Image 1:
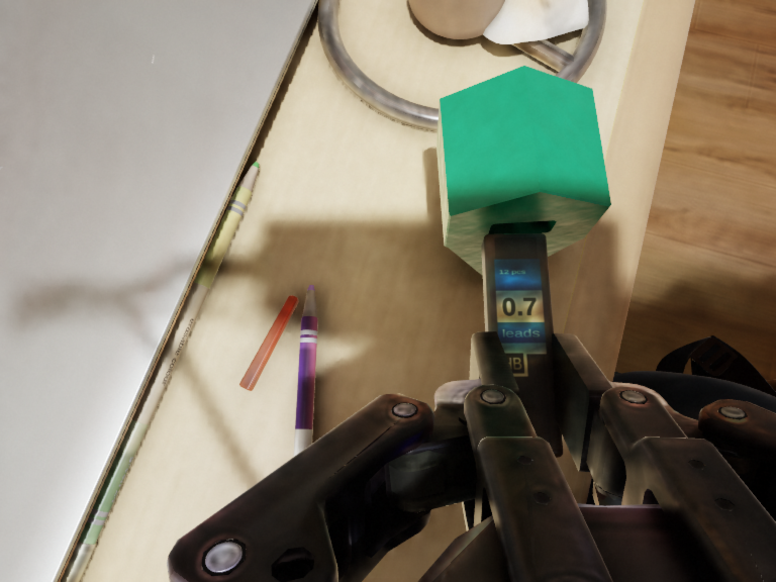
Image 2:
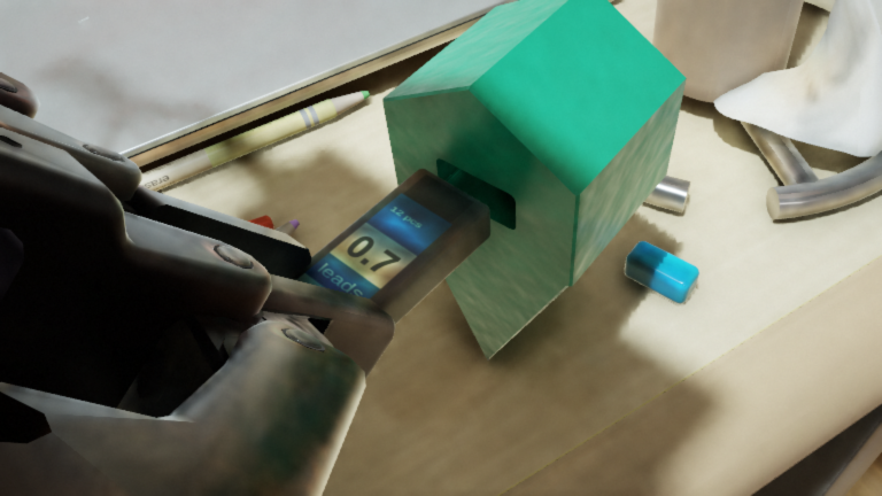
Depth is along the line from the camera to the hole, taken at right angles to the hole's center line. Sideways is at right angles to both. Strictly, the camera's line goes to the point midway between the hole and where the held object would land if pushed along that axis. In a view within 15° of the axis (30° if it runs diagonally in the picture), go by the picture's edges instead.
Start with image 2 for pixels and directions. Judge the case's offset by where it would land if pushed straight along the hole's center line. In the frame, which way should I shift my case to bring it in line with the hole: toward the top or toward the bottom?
bottom
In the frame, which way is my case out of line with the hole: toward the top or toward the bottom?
top
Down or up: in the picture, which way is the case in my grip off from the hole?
up
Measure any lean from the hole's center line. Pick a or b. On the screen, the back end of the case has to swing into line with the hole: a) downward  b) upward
a
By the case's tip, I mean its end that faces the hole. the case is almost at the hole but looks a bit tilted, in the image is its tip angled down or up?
its tip is angled down.
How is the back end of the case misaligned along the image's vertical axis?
Tilted up
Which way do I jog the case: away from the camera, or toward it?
toward
